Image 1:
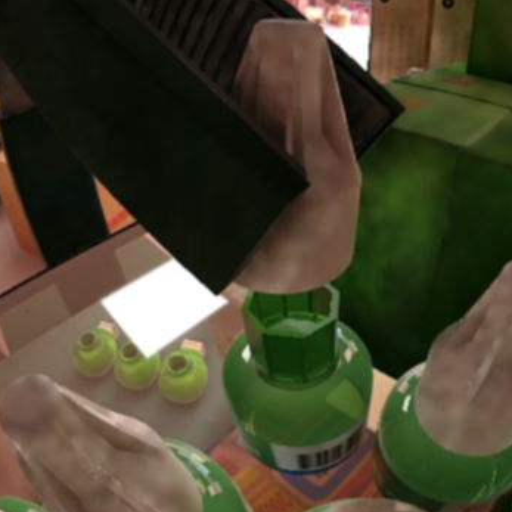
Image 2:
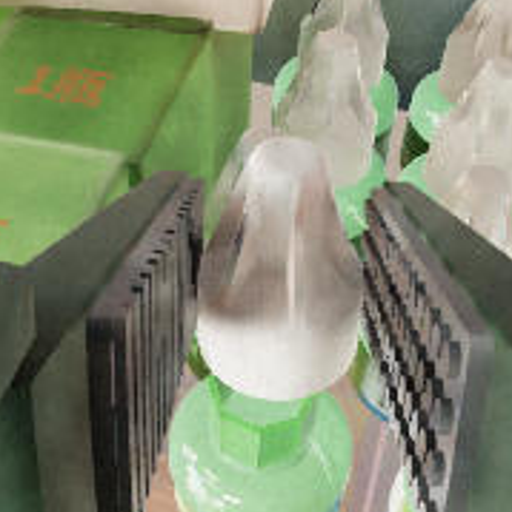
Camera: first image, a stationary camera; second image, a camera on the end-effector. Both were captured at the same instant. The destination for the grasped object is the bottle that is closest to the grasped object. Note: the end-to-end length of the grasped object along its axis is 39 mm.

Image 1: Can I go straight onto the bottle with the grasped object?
No. Swing the grasped object's top 3° left, pivoting on its leading end. Move the grasped object 1.1 mm right and 1.6 mm away from the camera. Then slide it straight on.
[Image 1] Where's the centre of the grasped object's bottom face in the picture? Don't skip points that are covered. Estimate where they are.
(280, 243)
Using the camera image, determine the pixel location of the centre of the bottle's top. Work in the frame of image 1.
(290, 300)
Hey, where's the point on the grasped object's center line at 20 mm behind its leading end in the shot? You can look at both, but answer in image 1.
(282, 142)
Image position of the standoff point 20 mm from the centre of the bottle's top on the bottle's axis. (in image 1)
(285, 222)
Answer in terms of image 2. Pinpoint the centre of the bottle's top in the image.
(263, 383)
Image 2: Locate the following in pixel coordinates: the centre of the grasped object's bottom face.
(277, 334)
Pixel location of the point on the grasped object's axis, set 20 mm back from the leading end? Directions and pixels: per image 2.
(282, 253)
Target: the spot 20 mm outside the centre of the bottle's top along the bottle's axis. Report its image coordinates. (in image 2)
(267, 322)
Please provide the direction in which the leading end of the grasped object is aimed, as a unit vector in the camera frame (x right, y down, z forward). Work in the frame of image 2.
[-0.07, 0.66, 0.74]
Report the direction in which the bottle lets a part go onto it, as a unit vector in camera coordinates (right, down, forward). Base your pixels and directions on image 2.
[-0.08, 0.61, 0.79]
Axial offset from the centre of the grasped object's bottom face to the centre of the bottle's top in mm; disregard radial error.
16.5 mm
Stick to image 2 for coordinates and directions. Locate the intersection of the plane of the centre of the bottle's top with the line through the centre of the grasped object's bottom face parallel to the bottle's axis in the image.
(274, 383)
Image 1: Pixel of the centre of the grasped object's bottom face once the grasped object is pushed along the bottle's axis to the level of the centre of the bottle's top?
(285, 306)
